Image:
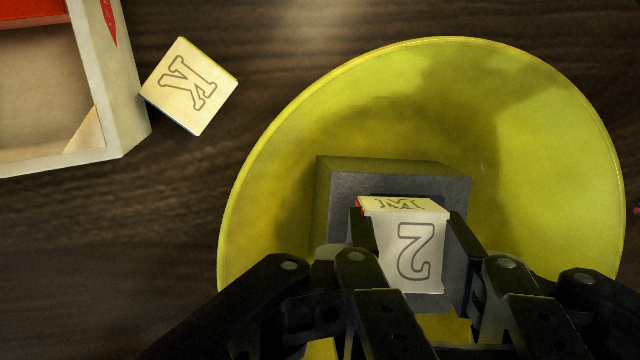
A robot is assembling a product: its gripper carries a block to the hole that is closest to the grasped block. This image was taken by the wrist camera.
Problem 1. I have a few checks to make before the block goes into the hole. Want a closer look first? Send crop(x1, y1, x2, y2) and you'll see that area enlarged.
crop(290, 110, 490, 310)
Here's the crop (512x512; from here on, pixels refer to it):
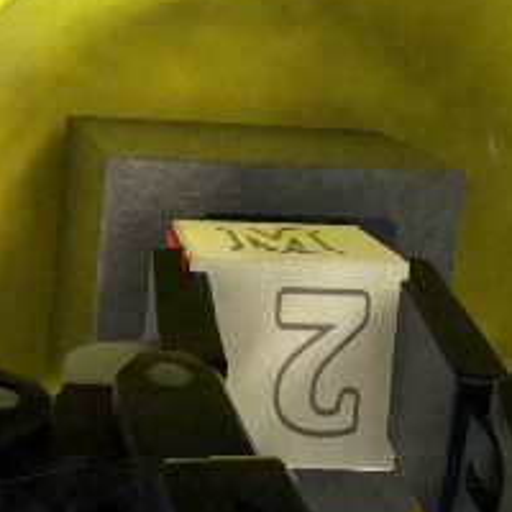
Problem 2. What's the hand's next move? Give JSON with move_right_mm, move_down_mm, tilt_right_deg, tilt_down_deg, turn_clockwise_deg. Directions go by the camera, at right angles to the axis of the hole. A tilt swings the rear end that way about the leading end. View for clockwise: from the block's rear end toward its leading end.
{"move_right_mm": 10.3, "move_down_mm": 5.6, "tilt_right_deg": 11, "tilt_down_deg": 8, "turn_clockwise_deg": 2}
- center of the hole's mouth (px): [287, 312]
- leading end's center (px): [259, 312]
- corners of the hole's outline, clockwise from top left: [198, 212], [399, 219], [370, 405], [176, 406]
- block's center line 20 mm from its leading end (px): [281, 342]
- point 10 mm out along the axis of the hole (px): [309, 333]
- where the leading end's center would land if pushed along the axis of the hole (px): [233, 286]
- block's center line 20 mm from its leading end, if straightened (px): [306, 358]
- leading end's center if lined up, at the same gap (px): [316, 339]
